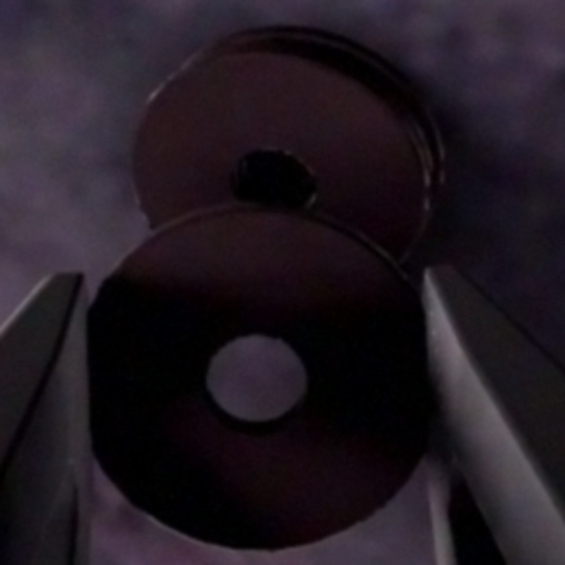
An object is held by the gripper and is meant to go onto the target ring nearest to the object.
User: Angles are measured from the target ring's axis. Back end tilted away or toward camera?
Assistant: toward
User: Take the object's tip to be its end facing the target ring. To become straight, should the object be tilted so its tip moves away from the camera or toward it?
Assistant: It should be tilted so its tip moves toward the camera.
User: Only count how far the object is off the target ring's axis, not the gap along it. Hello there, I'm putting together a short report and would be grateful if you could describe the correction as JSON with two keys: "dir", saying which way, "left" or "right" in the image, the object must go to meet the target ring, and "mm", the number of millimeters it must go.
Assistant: {"dir": "left", "mm": 3}
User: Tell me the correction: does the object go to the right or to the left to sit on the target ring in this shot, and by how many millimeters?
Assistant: To the left, 3 millimeters
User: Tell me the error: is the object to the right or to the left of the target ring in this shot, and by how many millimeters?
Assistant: To the right, 3 millimeters
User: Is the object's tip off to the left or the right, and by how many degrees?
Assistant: The left, 7.3°
